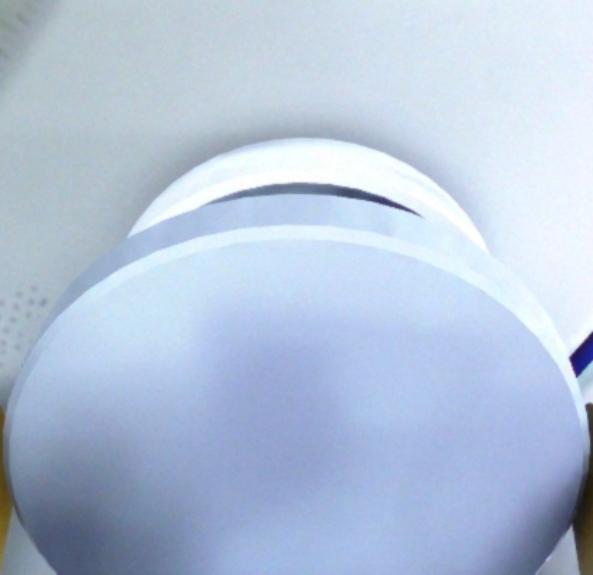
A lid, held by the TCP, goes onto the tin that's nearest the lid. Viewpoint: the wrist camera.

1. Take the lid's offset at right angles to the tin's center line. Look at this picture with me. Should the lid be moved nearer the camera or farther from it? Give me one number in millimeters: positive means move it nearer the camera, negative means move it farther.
-3.2 mm
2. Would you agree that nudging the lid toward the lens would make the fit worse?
Yes
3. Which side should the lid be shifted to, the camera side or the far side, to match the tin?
The far side, 3.2 mm.
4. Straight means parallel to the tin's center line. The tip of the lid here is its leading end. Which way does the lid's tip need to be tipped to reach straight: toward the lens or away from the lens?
Away from the lens, by 10°.
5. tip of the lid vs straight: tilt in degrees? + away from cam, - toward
-10°
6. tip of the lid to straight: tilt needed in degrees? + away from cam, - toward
+10°
